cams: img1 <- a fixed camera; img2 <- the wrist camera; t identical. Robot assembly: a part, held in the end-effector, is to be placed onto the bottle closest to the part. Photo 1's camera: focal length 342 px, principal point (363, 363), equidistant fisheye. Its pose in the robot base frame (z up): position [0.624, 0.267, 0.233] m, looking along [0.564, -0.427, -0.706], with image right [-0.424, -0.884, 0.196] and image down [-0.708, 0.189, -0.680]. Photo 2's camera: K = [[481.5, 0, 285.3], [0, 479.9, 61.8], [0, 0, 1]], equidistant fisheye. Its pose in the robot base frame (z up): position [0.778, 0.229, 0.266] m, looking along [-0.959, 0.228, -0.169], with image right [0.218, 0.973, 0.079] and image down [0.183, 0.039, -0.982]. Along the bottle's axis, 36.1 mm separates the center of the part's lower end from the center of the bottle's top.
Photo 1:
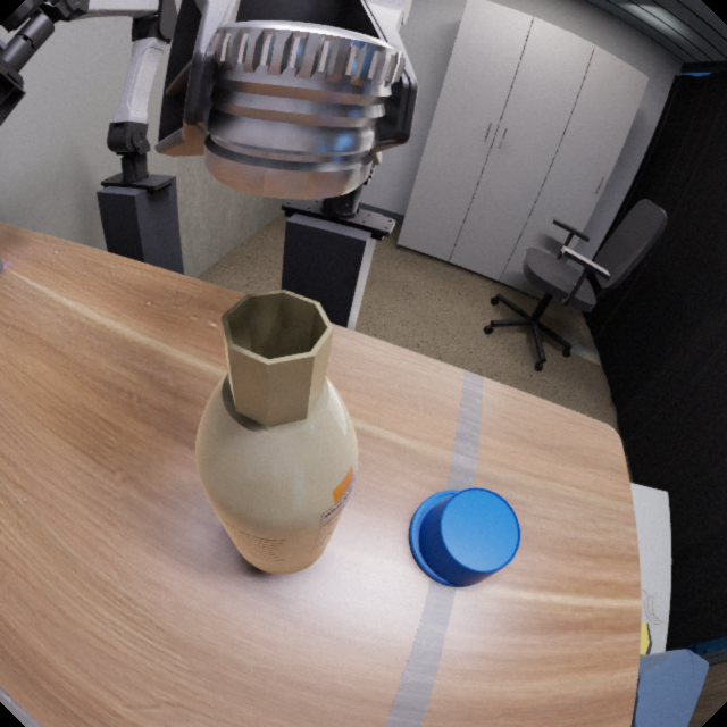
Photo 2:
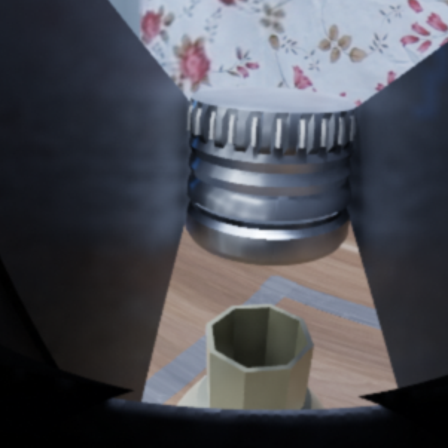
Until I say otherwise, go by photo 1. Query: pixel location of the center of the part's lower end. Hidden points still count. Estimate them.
(286, 165)

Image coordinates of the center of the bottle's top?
(276, 321)

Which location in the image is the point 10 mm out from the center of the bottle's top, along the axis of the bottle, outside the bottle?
(278, 288)

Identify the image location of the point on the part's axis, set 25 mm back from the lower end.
(308, 47)

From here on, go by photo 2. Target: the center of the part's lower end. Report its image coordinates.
(266, 232)

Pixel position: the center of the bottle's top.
(259, 335)

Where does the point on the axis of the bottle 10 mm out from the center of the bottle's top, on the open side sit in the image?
(261, 306)

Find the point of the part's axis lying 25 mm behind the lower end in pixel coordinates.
(272, 113)

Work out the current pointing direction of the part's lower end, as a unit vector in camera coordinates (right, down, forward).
[-0.06, 1.00, 0.05]

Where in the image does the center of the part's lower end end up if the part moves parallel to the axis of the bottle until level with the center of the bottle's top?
(257, 354)

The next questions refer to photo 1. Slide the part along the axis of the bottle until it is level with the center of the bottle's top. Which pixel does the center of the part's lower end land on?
(275, 303)

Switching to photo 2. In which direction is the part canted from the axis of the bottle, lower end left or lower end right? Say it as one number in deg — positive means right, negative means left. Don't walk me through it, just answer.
1

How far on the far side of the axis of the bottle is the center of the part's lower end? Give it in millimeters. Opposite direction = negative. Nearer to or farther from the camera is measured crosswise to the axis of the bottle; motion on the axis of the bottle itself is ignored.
-7.2

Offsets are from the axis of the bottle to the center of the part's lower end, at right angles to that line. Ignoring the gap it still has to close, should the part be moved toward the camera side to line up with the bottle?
No

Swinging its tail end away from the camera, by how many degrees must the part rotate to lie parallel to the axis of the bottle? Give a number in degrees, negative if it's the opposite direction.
-7

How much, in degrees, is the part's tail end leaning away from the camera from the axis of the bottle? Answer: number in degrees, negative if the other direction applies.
7

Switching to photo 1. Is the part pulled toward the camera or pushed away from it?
pushed

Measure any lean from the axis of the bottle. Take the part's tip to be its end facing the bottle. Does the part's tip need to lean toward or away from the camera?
It needs to lean toward the camera.

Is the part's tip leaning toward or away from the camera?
It's leaning away from the camera.
